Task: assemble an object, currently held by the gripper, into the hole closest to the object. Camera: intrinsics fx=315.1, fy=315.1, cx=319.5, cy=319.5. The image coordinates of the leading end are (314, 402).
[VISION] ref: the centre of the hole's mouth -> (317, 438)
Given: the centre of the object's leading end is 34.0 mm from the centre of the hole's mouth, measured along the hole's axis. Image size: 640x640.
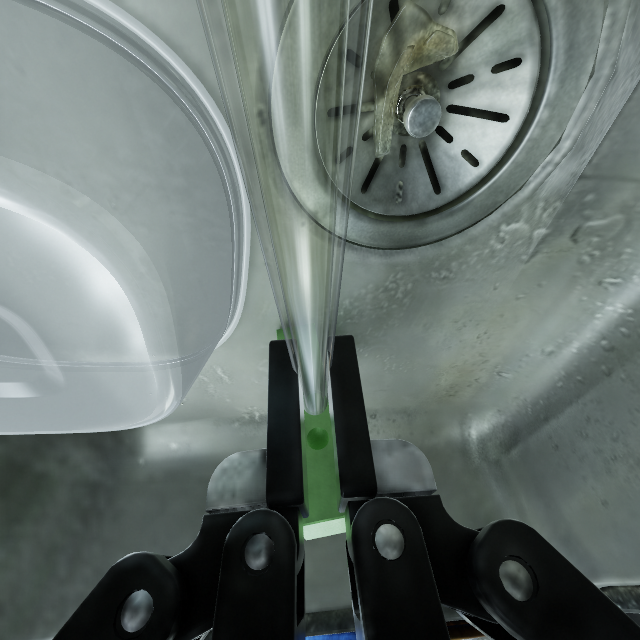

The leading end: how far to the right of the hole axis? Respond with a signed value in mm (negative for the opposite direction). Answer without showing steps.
1.8

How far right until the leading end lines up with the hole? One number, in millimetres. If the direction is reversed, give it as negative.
-1.8

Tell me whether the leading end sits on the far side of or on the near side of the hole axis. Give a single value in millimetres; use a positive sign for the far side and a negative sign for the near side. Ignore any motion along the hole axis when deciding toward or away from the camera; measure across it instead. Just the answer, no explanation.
1.4

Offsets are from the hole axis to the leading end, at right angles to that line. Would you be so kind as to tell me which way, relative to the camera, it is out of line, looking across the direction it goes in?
Away from the camera

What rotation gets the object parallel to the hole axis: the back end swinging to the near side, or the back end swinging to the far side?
Far side

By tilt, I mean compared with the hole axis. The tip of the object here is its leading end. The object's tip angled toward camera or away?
away

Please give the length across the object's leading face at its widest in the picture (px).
26 px

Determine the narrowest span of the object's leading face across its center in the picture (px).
25 px

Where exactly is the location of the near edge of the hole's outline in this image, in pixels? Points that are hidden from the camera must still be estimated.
(320, 449)

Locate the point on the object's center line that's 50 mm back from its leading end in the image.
(312, 362)

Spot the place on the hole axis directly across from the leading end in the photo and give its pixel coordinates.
(310, 406)

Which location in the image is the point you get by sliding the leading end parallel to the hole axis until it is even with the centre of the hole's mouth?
(321, 434)
